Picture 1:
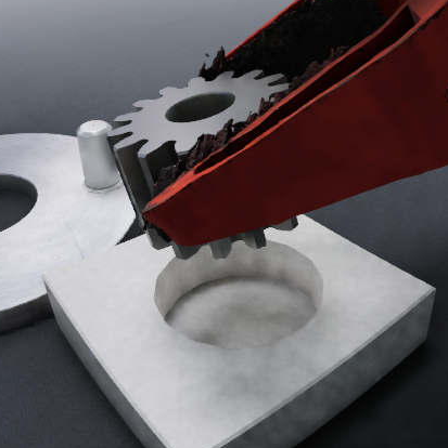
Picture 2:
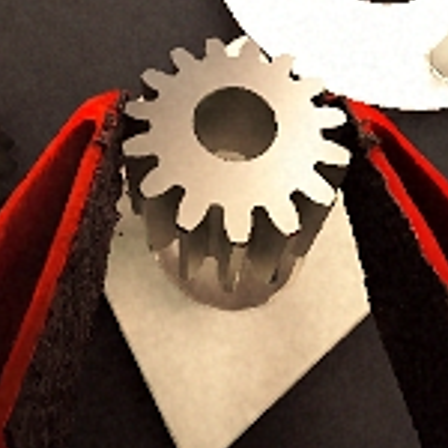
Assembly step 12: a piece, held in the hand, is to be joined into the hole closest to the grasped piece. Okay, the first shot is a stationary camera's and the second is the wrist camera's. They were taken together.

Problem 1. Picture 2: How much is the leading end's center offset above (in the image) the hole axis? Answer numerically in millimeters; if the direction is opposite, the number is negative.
0.8
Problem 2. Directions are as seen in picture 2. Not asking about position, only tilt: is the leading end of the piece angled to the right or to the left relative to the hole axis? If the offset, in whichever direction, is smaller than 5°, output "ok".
ok
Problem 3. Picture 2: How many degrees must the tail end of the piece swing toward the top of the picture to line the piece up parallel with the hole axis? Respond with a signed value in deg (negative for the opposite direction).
-12
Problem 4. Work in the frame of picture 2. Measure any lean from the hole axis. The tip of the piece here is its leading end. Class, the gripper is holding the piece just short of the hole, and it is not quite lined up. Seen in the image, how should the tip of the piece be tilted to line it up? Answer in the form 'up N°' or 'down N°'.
up 12°
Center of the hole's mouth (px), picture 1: x=238, y=286
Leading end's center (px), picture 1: x=229, y=203
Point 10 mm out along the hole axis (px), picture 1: x=236, y=256
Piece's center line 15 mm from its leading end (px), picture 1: x=212, y=148
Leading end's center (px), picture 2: x=226, y=183
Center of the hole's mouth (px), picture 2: x=229, y=211
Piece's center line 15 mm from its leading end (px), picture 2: x=231, y=149
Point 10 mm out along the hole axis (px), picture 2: x=232, y=203
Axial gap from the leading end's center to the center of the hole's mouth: 27.9 mm
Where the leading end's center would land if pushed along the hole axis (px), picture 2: x=220, y=208
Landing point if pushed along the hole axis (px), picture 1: x=235, y=292
